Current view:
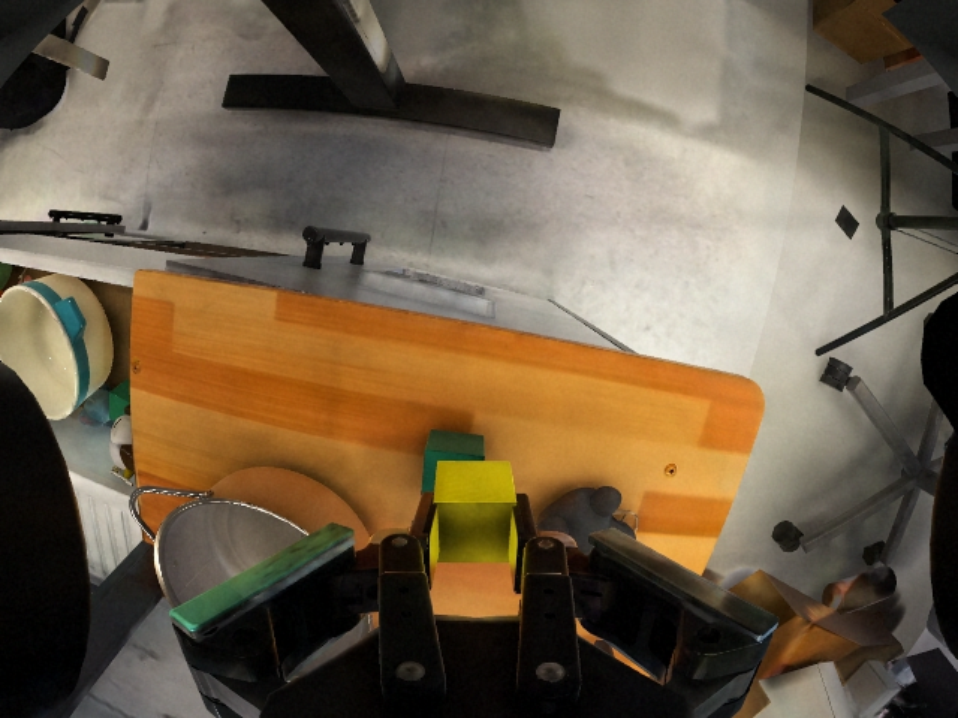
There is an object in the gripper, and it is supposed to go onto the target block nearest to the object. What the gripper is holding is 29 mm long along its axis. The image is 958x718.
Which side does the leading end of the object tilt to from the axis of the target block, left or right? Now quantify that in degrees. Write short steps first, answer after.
Leading end at (473, 490)
20 mm back along its center line: (473, 519)
If it were straight, that would be at (472, 514)
The difference has a component of 1.9 px right
At about 2.68 px/mm, that's 1.9 / 2.68 = 0.7 mm
Its tail end leans asin(0.7 / 20) = 2° that way, so its leading end points left
=> left, 2 degrees

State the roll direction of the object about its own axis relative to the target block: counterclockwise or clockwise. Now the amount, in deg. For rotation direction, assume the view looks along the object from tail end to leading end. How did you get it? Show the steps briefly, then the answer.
Across its leading end, its midline runs from (437, 489) to (508, 490)
Matched to the target block, that would run from (438, 487) to (508, 493)
So it's rolled about 5° counterclockwise
=> counterclockwise, 5 degrees

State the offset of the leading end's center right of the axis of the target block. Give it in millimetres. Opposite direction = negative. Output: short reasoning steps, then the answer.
Leading end at (473, 490), target block at (451, 479)
Gap along the axis ≈ 36.4 mm
Pushed straight on, it lands at (474, 455)
Its miss has a component of 20.2 px right
Scale that way ≈ 2.06 px/mm
Offset = 20.2 / 2.06 = 9.8 mm
=> 9.8

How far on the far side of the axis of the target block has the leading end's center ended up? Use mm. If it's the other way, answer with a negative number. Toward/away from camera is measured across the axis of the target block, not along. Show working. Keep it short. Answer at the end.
Leading end at (473, 490), target block at (451, 479)
Gap along the axis ≈ 36.4 mm
Pushed straight on, it lands at (474, 455)
Its miss has a component of 26.2 px towards the camera
Scale that way ≈ 1.85 px/mm
Offset = 26.2 / 1.85 = 14.2 mm
=> -14.2

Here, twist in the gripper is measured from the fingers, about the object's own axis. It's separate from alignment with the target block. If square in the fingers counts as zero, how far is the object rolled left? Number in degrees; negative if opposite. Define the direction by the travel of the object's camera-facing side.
0

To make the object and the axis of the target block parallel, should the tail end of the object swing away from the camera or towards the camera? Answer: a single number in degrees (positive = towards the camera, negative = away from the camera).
6

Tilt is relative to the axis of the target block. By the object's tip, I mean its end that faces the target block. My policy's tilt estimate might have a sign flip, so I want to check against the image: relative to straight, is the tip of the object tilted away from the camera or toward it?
The tip is tilted toward the camera.

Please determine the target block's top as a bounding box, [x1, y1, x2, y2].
[420, 449, 485, 508]

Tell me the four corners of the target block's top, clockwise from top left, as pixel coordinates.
(424, 449), (485, 456), (478, 508), (420, 502)

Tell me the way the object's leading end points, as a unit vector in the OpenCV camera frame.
[-0.03, -0.31, 0.95]

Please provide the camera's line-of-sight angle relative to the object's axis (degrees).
34 degrees

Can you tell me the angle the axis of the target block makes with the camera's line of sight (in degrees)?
27 degrees

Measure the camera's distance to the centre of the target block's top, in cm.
23.8 cm

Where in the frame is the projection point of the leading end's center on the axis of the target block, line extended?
(447, 517)
